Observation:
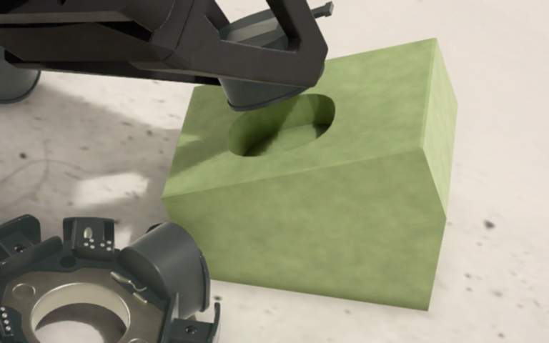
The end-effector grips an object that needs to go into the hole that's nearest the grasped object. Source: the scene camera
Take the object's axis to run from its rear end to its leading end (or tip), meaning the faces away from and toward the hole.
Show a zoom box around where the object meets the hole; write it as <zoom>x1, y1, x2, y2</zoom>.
<zoom>160, 0, 410, 250</zoom>
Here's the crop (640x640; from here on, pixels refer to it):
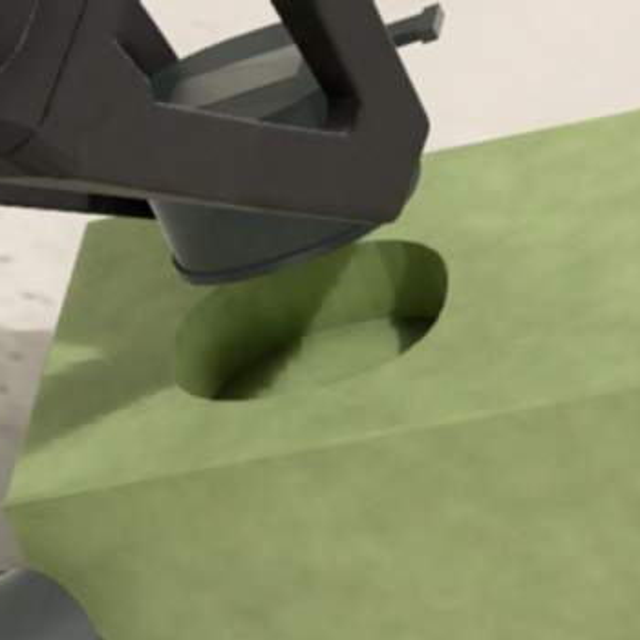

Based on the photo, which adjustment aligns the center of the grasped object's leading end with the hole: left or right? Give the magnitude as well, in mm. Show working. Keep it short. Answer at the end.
Leading end at (299,216), hole at (308,319)
Gap along the axis ≈ 12.9 mm
Pushed straight in, it lands at (330,299)
Its miss has a component of 27.3 px right
Scale that way ≈ 7.88 px/mm
Offset = 27.3 / 7.88 = 3.5 mm
Answer: Left, 3.5 mm

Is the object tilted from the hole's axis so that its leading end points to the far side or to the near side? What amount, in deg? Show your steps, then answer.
If it were straight, the object would be seen about 60° from end-on
It's seen about 67° from end-on
Its rear end leans 67 - 60 = 7° to the far side, so its leading end points to the near side
Answer: Near side, 7 degrees

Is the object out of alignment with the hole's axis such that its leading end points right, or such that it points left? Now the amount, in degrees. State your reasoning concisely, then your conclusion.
Leading end at (299,216)
20 mm back along its center line: (236,82)
If it were straight, that would be at (248,85)
The difference has a component of 10.6 px left
At about 8.08 px/mm, that's 10.6 / 8.08 = 1.3 mm
Its rear end leans asin(1.3 / 20) = 4° that way, so its leading end points right
Answer: Right, 4 degrees

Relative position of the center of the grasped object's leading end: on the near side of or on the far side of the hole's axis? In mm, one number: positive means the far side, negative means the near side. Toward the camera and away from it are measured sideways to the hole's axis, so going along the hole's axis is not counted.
+2.7

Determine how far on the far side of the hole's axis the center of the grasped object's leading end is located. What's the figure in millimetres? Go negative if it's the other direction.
+2.7

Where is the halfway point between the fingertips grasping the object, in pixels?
(300,172)

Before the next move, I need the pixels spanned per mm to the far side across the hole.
4.1

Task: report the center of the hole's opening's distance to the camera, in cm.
62.0 cm
